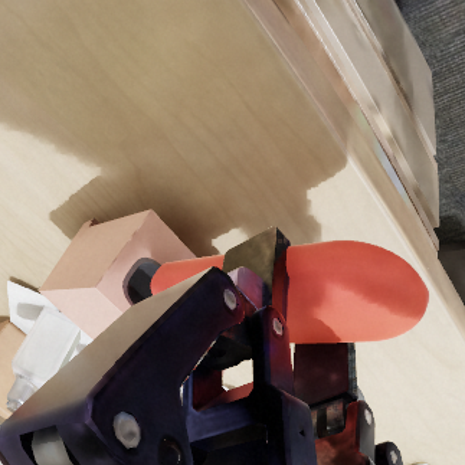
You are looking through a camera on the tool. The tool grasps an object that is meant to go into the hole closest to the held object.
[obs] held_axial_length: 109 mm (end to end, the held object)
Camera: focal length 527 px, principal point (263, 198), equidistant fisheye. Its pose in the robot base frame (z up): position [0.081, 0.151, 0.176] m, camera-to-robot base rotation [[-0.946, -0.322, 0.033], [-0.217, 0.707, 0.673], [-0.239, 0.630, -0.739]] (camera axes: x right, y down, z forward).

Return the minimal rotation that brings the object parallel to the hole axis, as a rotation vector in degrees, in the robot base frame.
[0, 0, -1]
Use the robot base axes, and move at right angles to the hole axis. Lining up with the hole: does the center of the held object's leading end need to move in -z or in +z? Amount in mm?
+z, 1.6 mm
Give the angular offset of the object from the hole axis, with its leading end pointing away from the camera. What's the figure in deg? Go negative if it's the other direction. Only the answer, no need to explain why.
0.5
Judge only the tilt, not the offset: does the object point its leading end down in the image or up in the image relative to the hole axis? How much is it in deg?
down, 0.3 deg
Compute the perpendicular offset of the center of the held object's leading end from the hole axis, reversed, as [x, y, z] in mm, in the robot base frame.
[1.0, -0.4, 1.6]
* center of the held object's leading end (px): (187, 303)
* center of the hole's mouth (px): (167, 305)
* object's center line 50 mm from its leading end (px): (272, 299)
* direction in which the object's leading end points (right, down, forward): [-0.70, 0.17, 0.69]
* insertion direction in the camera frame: [-0.71, 0.17, 0.69]
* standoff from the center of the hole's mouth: 12.6 mm
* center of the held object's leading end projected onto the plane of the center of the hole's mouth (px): (170, 303)
